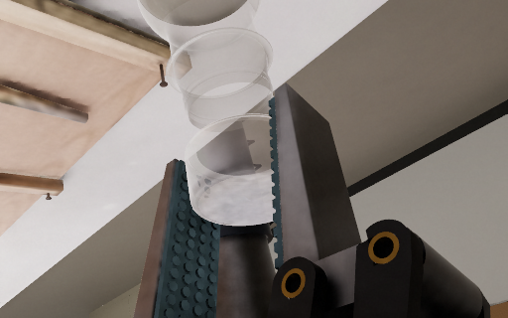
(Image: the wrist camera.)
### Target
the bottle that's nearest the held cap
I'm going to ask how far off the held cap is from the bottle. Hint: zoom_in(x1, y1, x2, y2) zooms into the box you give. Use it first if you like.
zoom_in(190, 40, 400, 250)
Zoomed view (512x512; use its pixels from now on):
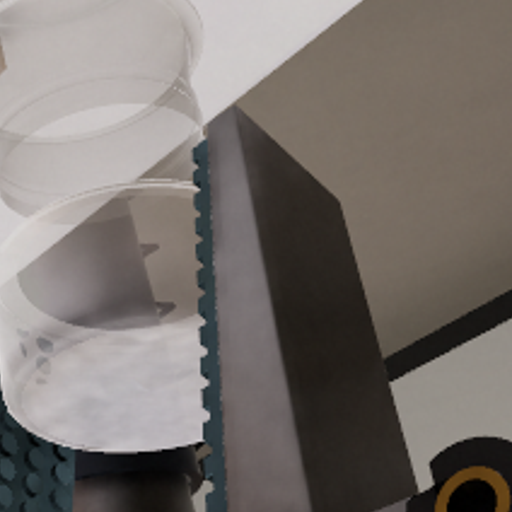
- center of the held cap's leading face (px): [136, 268]
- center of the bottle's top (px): [98, 151]
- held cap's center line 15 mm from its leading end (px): [147, 358]
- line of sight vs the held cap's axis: 56°
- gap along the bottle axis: 20.8 mm
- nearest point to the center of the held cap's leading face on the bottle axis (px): [129, 271]
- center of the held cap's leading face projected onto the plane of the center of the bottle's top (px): [104, 149]
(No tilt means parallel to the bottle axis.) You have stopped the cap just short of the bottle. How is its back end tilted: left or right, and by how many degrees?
Left, 6°
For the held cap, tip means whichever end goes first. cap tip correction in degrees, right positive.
-6
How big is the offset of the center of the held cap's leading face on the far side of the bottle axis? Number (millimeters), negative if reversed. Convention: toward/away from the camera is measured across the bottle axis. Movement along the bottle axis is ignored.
-0.3
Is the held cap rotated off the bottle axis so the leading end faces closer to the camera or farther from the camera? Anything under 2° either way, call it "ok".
farther
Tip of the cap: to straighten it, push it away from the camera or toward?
Toward
